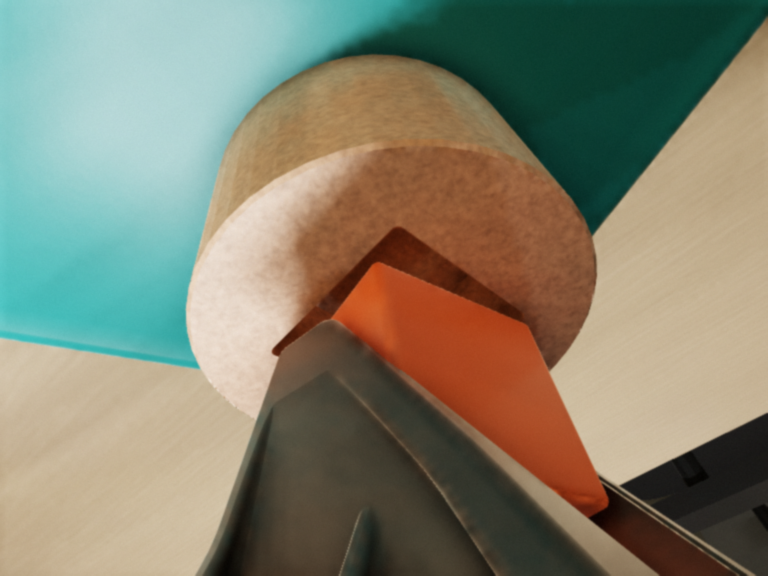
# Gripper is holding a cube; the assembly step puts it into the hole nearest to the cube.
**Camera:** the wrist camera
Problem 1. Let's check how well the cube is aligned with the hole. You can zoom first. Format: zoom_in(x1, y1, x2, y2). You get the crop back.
zoom_in(160, 50, 630, 520)
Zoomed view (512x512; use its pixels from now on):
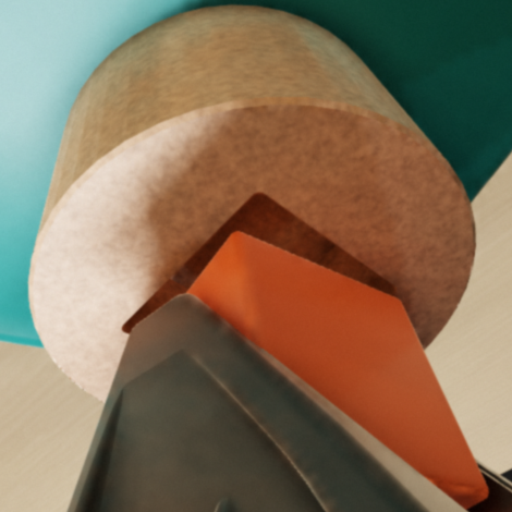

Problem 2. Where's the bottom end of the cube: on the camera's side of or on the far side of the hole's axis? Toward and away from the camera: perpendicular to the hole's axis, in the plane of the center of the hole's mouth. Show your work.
Leading end at (263, 330), hole at (261, 309)
Gap along the axis ≈ 2.5 mm
Pushed straight in, it lands at (260, 318)
Its miss has a component of 8.8 px away from the camera
Scale that way ≈ 4.5 px/mm
Offset = 8.8 / 4.5 = 2.0 mm
=> Far side

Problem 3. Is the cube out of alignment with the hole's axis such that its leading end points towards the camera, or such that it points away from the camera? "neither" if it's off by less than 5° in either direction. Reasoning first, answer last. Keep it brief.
If it were straight, the cube would be seen about 49° from end-on
It's seen about 51° from end-on
Its back end leans 51 - 49 = 2° away from the camera, so its leading end points towards the camera
=> neither

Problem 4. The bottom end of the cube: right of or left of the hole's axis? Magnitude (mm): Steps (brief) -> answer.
Leading end at (263, 330), hole at (261, 309)
Gap along the axis ≈ 2.5 mm
Pushed straight in, it lands at (260, 318)
Its miss has a component of 2.8 px left
Scale that way ≈ 6.59 px/mm
Offset = 2.8 / 6.59 = 0.4 mm
=> Left, 0.4 mm

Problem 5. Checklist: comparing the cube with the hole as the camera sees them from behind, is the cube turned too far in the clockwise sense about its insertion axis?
No

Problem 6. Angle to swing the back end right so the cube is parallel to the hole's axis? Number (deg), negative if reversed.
1

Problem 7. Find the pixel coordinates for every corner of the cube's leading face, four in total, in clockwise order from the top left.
(234, 225), (401, 297), (283, 403), (129, 362)

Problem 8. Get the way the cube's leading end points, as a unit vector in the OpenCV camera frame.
[-0.12, -0.67, 0.73]

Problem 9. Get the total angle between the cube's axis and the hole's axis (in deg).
2°
